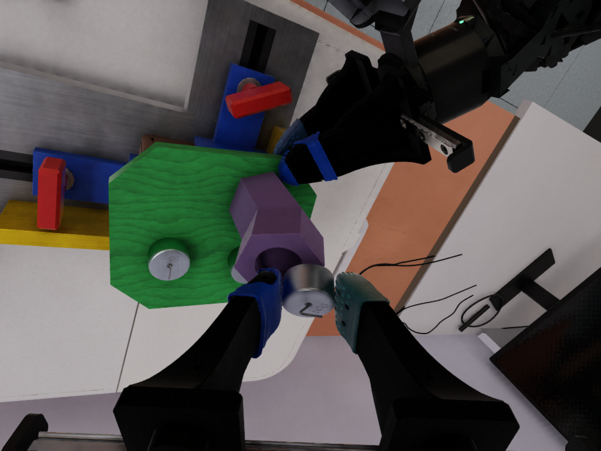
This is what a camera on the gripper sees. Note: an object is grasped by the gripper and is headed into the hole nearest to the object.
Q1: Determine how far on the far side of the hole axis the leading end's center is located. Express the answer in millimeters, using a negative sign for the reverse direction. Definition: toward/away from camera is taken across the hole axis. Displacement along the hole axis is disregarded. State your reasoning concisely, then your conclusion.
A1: Leading end at [308, 278], hole at [278, 267]
Gap along the axis ≈ 10.4 mm
Pushed straight in, it lands at [308, 264]
Its miss has a component of 4.4 px to the near side
Scale that way ≈ 1.51 px/mm
Offset = 4.4 / 1.51 = 2.9 mm
So: -2.9

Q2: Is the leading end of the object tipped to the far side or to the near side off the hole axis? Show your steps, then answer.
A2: Leading end at [308, 278]
20 mm back along its center line: [308, 314]
If it were straight, that would be at [308, 308]
The difference has a component of 7.3 px to the far side
At about 1.59 px/mm, that's 7.3 / 1.59 = 4.6 mm
Its rear end leans asin(4.6 / 20) = 13° that way, so its leading end points to the near side
So: near side

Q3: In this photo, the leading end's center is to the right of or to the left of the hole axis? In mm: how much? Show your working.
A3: Leading end at [308, 278], hole at [278, 267]
Gap along the axis ≈ 10.4 mm
Pushed straight in, it lands at [308, 264]
Its miss has a component of 29.6 px right
Scale that way ≈ 1.94 px/mm
Offset = 29.6 / 1.94 = 15.3 mm
So: right, 15.3 mm

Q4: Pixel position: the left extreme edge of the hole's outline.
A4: [254, 265]
